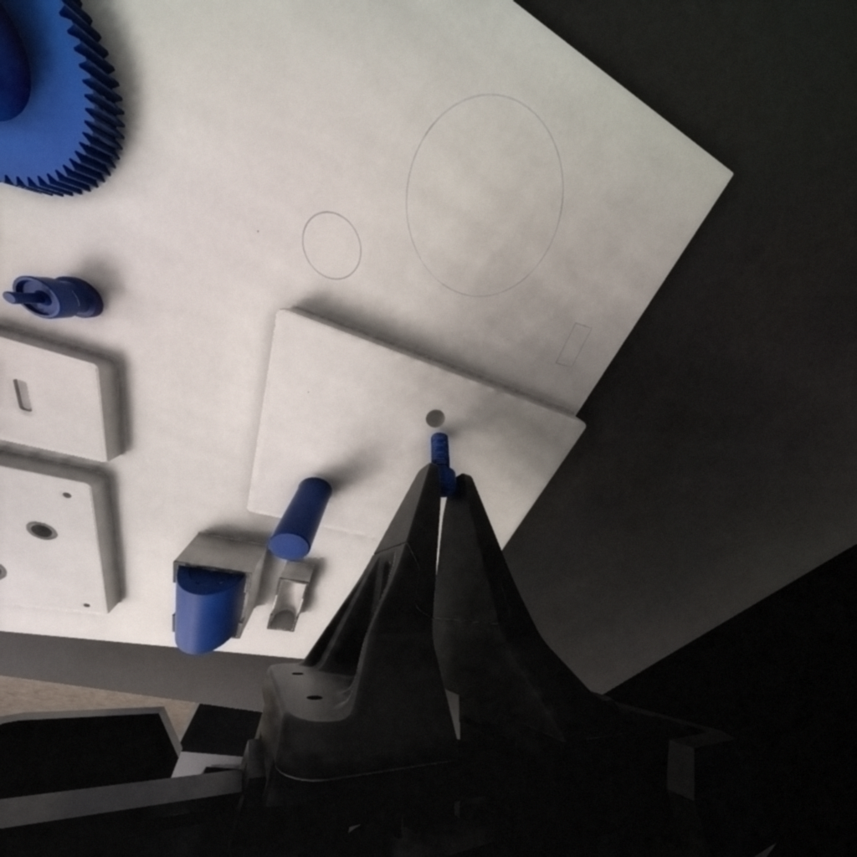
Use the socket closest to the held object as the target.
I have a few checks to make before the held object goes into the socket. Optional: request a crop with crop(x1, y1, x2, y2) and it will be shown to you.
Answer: crop(390, 390, 500, 500)
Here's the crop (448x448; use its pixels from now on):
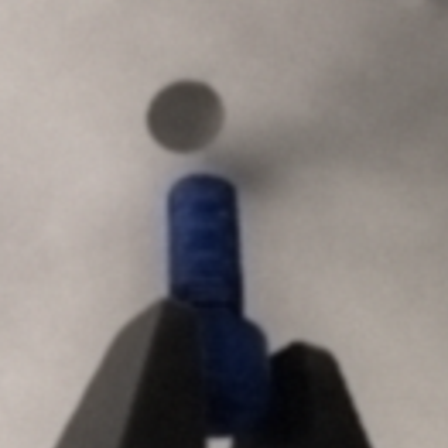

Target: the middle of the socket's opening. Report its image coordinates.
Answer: (186, 117)

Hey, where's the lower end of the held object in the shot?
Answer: (202, 193)

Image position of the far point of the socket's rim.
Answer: (195, 151)

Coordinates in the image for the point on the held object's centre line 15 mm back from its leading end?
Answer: (205, 299)

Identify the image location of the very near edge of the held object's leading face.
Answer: (193, 171)

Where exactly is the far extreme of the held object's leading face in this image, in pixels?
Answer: (210, 215)

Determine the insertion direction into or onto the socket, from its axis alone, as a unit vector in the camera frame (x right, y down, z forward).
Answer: [-0.09, -0.43, 0.90]

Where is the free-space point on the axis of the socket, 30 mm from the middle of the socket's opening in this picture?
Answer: (223, 248)

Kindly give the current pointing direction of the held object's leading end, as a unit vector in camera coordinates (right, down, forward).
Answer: [0.00, -0.74, 0.67]

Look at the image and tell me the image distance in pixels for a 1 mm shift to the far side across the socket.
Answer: 7.8

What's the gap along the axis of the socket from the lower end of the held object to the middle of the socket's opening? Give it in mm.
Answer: 2.6 mm

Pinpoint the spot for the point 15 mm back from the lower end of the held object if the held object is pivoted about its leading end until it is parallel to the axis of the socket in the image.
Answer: (219, 259)

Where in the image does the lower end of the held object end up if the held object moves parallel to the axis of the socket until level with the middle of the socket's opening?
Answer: (199, 183)

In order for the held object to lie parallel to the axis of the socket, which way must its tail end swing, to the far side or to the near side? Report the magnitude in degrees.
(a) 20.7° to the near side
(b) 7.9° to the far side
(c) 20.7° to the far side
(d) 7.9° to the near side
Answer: a

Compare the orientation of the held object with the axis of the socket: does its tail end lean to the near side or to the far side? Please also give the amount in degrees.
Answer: Far side, 20.7°

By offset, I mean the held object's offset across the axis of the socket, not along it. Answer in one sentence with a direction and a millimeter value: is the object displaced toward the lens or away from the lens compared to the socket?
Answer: It is displaced 8.8 mm away from the lens.

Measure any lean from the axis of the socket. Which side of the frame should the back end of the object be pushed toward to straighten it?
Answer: Right
